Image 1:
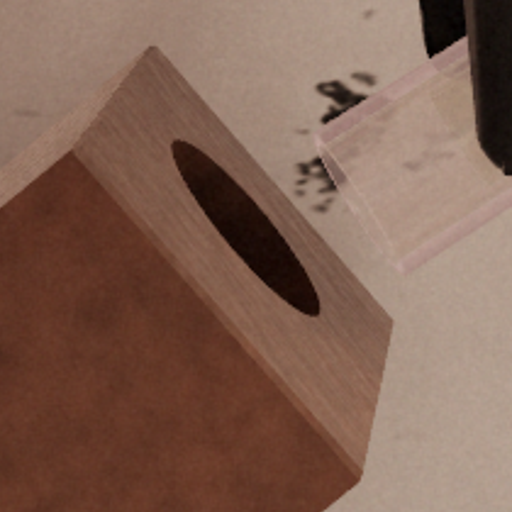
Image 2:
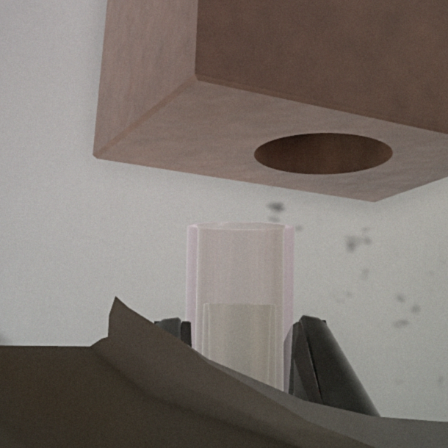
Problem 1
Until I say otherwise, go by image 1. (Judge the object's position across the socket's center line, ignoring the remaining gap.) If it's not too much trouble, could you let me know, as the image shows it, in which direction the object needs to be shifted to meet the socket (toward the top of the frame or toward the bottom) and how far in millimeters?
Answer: Toward the top of the frame, 4.8 mm
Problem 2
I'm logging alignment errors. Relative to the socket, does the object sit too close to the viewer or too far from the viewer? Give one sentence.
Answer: It sits too close to the viewer.
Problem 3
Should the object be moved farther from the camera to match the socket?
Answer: Yes
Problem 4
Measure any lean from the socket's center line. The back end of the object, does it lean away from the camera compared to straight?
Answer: Yes
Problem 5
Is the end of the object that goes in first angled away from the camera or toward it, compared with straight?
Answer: toward
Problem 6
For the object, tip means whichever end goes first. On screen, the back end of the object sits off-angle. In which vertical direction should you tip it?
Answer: Up
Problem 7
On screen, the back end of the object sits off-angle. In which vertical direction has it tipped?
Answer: Down
